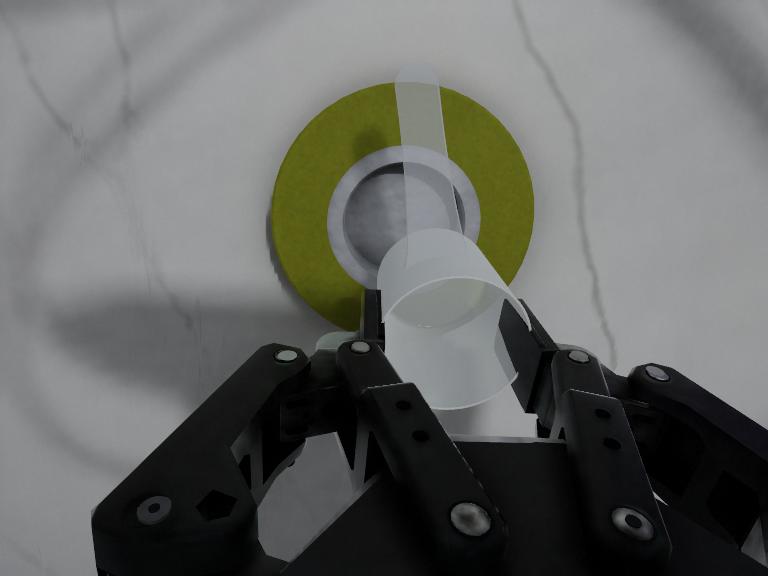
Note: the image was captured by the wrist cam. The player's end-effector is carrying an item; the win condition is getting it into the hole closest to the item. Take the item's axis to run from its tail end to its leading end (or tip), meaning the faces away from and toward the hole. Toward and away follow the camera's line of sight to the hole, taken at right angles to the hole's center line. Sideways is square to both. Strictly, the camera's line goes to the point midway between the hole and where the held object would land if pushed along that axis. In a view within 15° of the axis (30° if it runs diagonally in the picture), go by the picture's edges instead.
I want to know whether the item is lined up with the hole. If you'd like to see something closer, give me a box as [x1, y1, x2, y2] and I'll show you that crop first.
[260, 140, 600, 480]
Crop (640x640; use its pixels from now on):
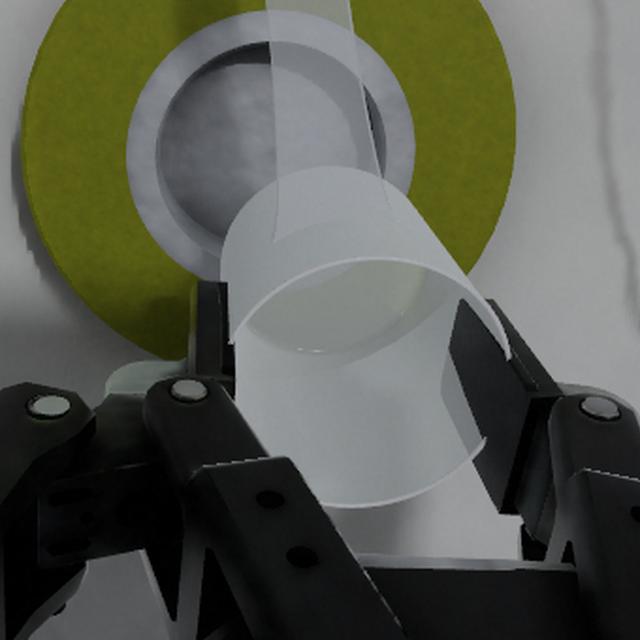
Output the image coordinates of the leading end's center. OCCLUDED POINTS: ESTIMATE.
(324, 263)
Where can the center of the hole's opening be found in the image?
(271, 160)
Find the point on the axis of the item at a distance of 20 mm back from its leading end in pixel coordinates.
(338, 308)
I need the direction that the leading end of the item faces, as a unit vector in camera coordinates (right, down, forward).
[-0.04, -0.43, 0.90]
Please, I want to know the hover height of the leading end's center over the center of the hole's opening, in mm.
12.0
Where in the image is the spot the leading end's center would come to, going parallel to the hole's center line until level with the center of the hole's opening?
(316, 244)
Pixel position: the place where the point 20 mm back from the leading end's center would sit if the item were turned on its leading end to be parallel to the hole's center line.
(339, 301)
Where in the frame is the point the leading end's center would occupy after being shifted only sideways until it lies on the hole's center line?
(277, 175)
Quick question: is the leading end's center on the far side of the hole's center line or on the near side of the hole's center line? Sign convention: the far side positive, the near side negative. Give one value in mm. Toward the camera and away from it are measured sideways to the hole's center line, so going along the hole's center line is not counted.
21.3
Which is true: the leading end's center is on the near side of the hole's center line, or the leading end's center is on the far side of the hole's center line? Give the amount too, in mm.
21.3 mm to the far side
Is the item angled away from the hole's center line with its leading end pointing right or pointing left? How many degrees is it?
2 deg right
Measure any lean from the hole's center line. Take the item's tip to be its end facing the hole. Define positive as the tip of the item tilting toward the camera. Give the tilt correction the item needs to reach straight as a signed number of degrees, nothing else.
-4
